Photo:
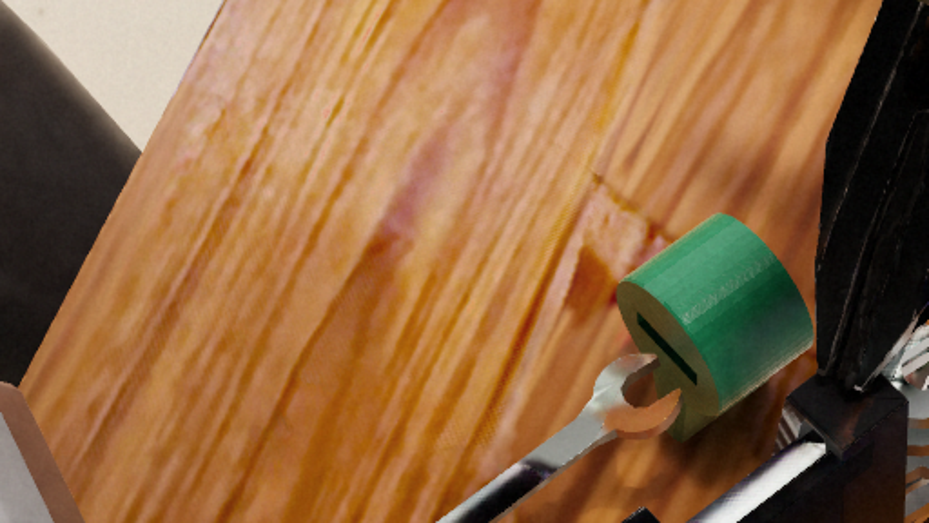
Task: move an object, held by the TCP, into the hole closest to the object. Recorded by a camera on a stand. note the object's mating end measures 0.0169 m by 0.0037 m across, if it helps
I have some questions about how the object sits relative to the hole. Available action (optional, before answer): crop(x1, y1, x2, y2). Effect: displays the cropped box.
crop(420, 163, 780, 523)
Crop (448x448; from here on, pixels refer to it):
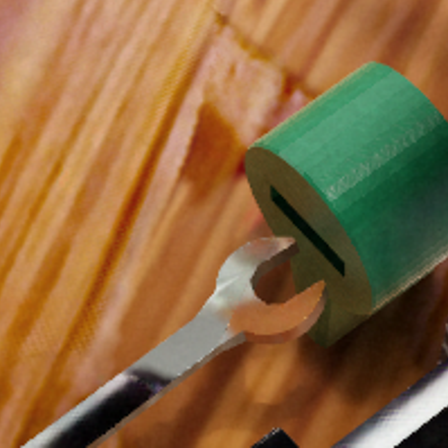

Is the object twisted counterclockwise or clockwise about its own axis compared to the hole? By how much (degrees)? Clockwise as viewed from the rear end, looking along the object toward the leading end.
Counterclockwise, 3°

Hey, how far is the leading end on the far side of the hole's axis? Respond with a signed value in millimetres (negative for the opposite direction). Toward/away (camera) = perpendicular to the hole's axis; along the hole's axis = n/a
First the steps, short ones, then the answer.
Leading end at (311, 262), hole at (307, 231)
Gap along the axis ≈ 1.5 mm
Pushed straight in, it lands at (318, 256)
Its miss has a component of 6.1 px to the far side
Scale that way ≈ 1.93 px/mm
Offset = 6.1 / 1.93 = 3.2 mm
Answer: 3.2

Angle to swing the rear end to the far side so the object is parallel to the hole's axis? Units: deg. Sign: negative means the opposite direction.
-9
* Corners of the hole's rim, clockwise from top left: (270, 183), (344, 262), (345, 278), (271, 199)
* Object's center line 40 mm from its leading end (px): (105, 412)
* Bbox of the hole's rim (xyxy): [270, 183, 345, 278]
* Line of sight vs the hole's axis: 72°
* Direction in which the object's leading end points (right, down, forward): [0.81, -0.58, 0.11]
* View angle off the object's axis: 82°
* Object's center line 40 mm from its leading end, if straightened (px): (110, 407)
